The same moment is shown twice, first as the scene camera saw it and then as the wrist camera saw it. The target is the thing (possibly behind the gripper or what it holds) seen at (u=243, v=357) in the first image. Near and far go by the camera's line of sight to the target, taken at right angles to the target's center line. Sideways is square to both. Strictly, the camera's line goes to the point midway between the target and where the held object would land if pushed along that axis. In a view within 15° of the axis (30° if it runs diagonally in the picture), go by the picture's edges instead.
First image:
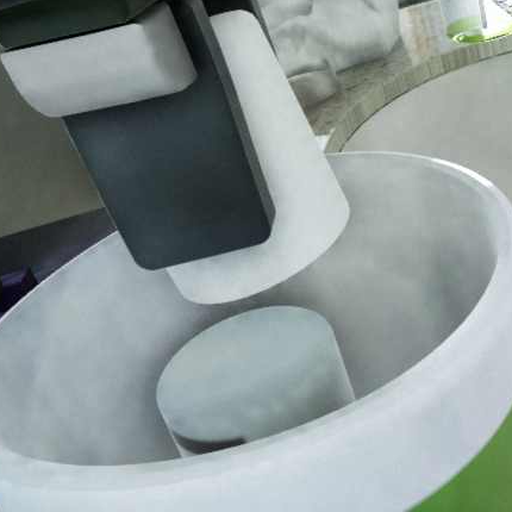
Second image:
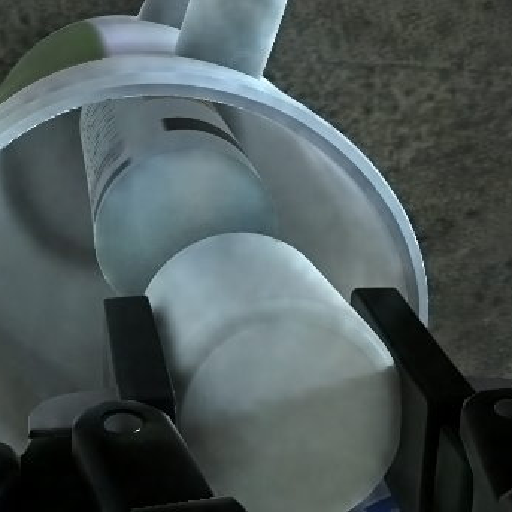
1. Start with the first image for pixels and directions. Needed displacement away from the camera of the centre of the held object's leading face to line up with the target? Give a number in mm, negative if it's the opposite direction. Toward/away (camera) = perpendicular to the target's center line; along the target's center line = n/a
-2.6

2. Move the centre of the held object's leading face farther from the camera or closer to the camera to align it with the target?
Closer

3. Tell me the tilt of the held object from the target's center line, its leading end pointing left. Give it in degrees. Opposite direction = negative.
-8

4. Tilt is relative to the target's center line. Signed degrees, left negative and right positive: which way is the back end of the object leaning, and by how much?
-8°

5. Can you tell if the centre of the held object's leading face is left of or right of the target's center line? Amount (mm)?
Right, 10.9 mm

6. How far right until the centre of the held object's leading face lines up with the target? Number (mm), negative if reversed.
-10.9
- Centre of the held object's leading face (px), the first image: (265, 244)
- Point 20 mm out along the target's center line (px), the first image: (208, 269)
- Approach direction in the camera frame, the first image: [0.22, 0.89, 0.40]
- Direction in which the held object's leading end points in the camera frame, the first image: [0.36, 0.85, 0.40]
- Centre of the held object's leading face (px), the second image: (234, 328)
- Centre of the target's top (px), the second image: (186, 237)
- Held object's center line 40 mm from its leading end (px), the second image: (285, 422)
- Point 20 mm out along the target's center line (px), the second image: (201, 280)
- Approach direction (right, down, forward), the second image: [-0.03, -0.30, 0.95]
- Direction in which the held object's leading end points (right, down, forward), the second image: [-0.02, -0.15, 0.99]
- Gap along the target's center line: 19.4 mm
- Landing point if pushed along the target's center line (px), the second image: (217, 282)
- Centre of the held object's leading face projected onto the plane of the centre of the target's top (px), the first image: (294, 327)

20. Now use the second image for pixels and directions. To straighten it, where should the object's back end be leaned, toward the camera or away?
It should be leaned away from the camera.

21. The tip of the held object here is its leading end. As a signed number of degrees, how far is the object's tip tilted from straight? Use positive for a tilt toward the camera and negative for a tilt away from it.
-8°
